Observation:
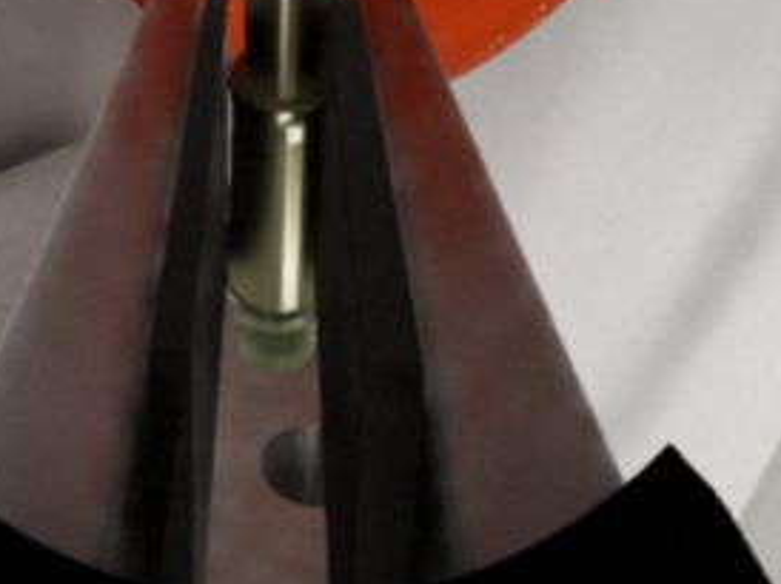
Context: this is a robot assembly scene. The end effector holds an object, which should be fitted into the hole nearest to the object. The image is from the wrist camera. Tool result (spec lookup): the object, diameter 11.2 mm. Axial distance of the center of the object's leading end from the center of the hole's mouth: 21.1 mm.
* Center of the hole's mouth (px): (312, 465)
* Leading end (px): (275, 339)
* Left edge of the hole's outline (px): (260, 459)
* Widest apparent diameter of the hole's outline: 104 px
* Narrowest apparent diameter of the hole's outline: 80 px
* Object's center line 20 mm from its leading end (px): (278, 227)
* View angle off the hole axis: 42.5°
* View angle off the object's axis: 30.9°
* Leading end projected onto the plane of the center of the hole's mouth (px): (267, 480)

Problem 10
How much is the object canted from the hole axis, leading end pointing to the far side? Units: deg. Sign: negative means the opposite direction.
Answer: +16.9

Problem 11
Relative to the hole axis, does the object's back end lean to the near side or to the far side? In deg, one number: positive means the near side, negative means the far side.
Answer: +16.9

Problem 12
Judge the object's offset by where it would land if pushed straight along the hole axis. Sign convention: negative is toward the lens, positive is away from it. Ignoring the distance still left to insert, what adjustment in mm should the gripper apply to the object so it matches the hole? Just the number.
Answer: 2.9

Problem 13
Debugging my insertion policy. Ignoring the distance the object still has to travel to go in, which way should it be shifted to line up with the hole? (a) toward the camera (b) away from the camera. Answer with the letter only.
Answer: b

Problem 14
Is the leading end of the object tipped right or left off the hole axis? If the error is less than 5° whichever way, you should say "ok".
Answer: ok

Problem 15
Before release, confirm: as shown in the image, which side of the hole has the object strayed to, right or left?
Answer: Left

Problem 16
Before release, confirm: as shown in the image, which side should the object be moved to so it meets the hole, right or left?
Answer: Right
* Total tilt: 16.9°
